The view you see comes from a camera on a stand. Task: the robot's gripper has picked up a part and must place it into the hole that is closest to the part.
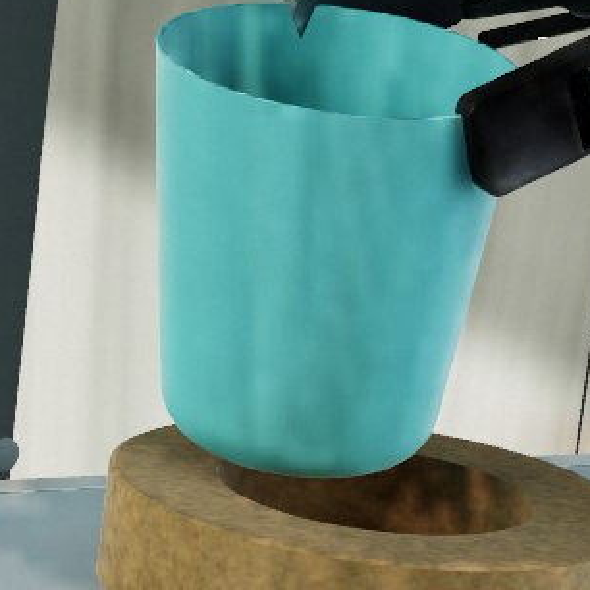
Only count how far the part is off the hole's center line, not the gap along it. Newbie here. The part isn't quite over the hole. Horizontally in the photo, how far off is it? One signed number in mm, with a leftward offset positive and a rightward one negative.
+18.3 mm

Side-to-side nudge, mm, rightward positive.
18.3 mm

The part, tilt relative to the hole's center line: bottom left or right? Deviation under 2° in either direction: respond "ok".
ok

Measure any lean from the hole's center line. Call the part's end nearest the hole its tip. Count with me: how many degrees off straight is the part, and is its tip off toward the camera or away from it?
7.2 degrees, away from the camera.

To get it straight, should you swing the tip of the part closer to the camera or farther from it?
closer

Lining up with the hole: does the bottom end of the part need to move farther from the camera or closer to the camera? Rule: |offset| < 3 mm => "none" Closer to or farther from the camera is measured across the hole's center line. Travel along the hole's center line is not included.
closer

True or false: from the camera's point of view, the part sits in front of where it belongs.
False
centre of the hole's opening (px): [376, 488]
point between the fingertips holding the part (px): [349, 113]
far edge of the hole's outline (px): [379, 448]
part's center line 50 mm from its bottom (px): [322, 217]
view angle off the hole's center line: 75.1°
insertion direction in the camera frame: [-0.13, 0.95, 0.29]
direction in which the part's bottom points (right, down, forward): [-0.13, 0.90, 0.40]
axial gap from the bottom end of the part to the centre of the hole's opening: 4.0 mm
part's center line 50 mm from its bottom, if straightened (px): [323, 209]
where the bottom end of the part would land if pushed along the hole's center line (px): [292, 458]
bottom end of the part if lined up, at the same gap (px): [378, 469]
